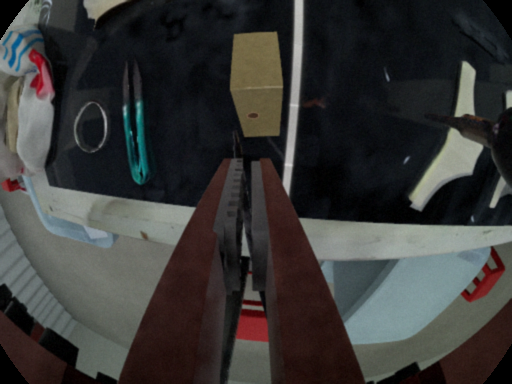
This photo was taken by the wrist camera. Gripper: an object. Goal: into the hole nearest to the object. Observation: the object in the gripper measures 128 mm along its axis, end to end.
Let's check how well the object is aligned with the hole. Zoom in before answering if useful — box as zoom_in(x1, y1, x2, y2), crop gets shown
zoom_in(190, 80, 290, 180)
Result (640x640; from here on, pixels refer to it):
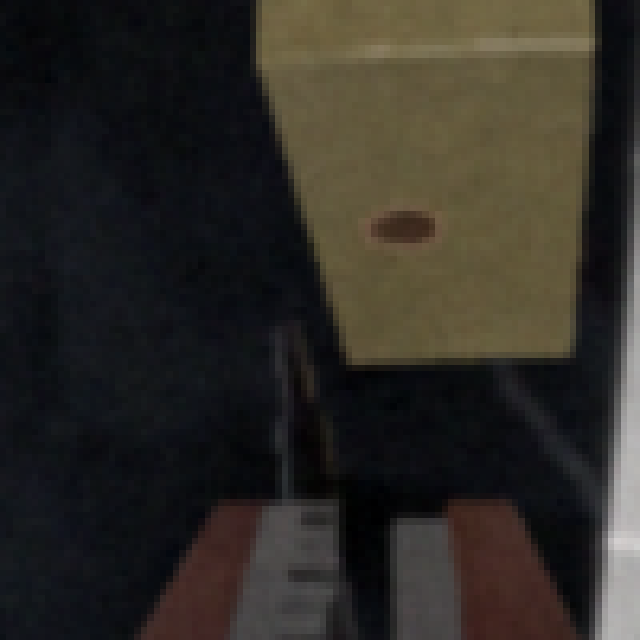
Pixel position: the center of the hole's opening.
(404, 227)
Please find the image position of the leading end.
(287, 330)
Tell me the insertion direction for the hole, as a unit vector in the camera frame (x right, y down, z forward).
[-0.01, -0.99, 0.16]
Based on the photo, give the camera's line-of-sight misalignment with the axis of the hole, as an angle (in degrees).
60°
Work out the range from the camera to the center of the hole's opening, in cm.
9.9 cm
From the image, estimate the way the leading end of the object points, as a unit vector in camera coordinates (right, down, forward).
[-0.18, -0.87, 0.46]
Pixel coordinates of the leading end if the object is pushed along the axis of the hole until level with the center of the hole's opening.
(289, 268)
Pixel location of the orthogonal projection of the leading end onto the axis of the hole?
(404, 291)
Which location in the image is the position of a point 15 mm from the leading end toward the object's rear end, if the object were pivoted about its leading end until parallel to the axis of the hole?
(283, 515)
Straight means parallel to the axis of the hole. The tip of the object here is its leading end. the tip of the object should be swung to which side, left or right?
right
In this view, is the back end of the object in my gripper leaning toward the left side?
No
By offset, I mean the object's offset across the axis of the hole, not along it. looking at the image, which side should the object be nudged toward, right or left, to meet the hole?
right
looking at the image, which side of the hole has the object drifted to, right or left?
left
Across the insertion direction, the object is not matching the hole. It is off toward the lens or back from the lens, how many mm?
Back from the lens, 6.5 mm.
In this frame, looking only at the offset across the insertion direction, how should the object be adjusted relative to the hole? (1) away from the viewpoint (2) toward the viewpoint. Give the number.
2
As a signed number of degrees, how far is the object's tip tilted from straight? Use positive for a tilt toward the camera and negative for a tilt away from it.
-19°
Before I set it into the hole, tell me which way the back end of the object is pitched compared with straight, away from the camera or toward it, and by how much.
Toward the camera by 19°
